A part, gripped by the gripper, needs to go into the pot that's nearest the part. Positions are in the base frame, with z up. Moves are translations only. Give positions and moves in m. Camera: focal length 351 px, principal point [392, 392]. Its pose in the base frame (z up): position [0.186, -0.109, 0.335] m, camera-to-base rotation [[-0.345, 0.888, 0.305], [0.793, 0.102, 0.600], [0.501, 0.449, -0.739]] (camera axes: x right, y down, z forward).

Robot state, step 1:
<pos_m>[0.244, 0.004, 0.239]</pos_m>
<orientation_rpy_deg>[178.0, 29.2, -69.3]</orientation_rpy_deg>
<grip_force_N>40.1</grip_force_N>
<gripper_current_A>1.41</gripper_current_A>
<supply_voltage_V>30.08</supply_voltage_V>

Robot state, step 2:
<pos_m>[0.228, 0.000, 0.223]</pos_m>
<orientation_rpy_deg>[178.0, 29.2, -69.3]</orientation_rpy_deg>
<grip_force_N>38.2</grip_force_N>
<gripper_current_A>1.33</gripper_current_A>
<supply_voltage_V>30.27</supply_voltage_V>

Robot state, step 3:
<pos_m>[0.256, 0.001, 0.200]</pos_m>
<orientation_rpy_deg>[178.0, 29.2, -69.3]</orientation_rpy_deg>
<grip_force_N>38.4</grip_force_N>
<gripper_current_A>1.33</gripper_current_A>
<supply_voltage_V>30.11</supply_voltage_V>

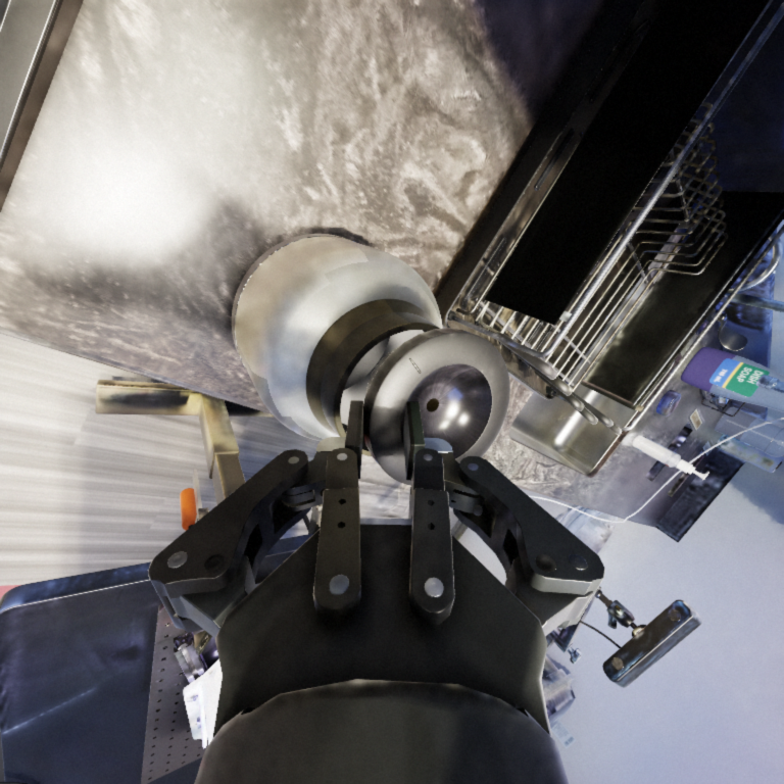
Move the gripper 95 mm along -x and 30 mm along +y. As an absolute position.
[0.161, 0.031, 0.200]
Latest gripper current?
1.33 A
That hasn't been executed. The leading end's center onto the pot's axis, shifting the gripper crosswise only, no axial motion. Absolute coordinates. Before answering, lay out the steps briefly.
Now at [0.256, 0.001, 0.200]
Move by [0.007, 0.002, 0.000]
x: 0.256 + 0.007 = 0.263
y: 0.001 + 0.002 = 0.003
z: 0.200 + 0.000 = 0.200
So: [0.263, 0.003, 0.200]
